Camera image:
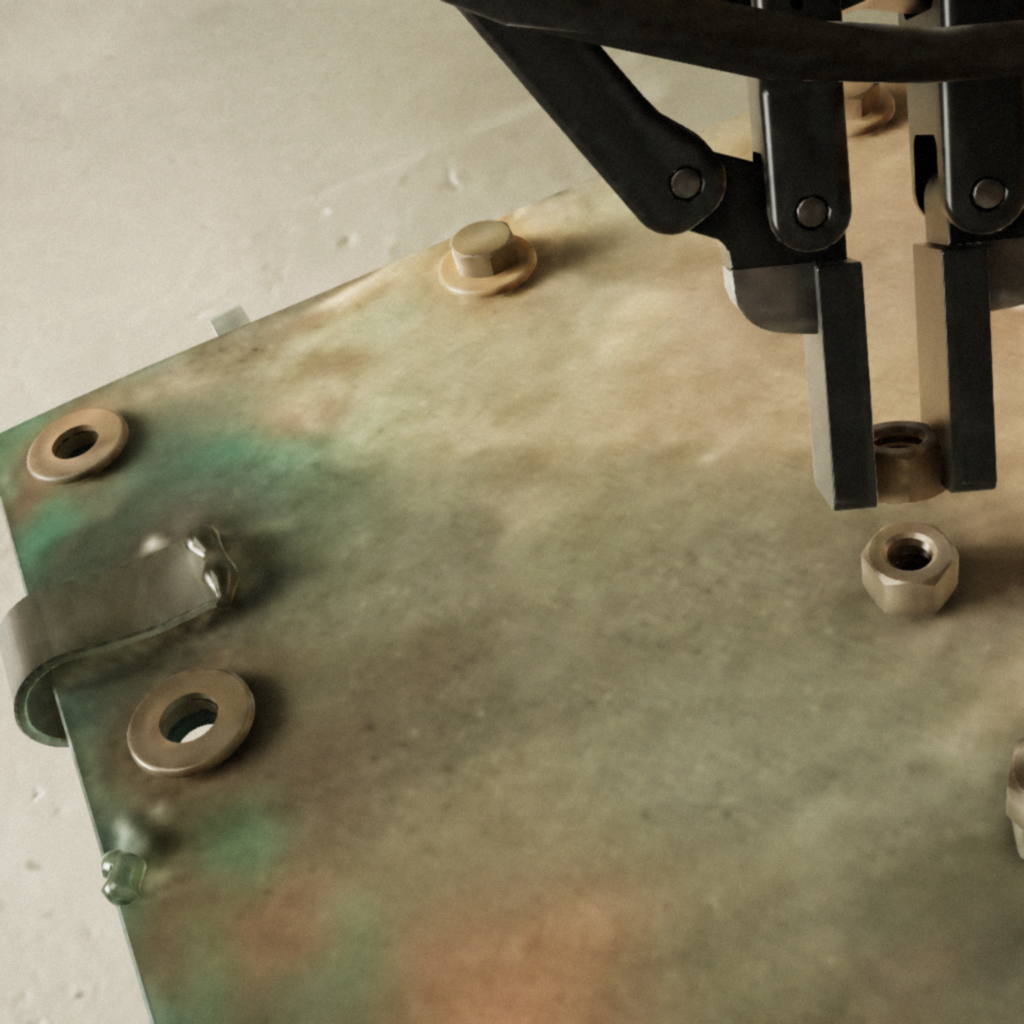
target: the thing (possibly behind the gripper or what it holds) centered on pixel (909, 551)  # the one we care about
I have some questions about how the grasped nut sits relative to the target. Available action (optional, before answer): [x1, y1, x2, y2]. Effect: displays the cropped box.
[764, 420, 1024, 680]
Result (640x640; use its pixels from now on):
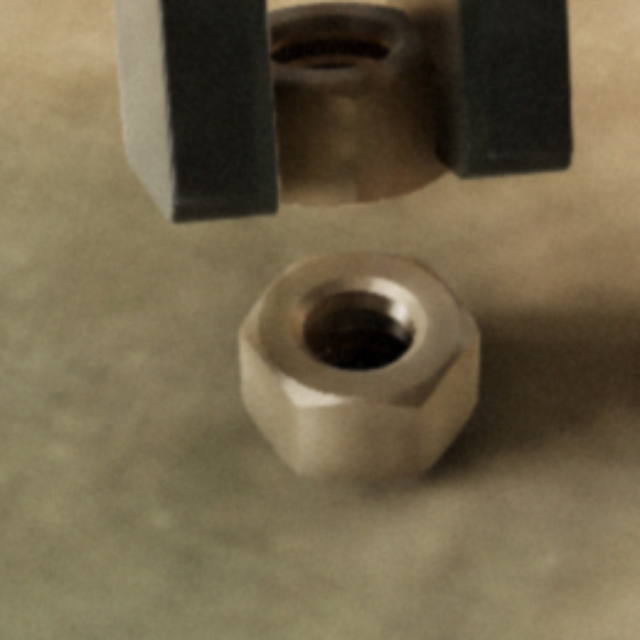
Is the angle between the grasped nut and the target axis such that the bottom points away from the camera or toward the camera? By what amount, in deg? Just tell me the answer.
Toward, 20.7°
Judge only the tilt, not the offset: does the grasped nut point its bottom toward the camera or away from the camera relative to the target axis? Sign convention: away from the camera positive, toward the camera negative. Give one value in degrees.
-20.7
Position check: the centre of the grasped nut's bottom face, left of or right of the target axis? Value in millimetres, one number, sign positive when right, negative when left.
-1.6
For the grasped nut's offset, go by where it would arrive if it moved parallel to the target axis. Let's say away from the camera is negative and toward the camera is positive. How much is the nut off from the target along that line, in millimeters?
+2.0 mm
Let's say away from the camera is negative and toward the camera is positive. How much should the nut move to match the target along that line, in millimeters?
-2.0 mm
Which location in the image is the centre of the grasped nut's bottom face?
(333, 163)
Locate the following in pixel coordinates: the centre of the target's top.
(358, 323)
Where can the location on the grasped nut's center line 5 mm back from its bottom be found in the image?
(331, 94)
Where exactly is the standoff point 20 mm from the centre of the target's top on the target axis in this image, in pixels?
(357, 119)
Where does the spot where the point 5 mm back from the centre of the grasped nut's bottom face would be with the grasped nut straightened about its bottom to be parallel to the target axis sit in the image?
(332, 109)
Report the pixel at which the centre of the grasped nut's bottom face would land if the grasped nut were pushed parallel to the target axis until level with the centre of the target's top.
(335, 344)
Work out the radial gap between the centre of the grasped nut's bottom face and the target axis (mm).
2.6 mm
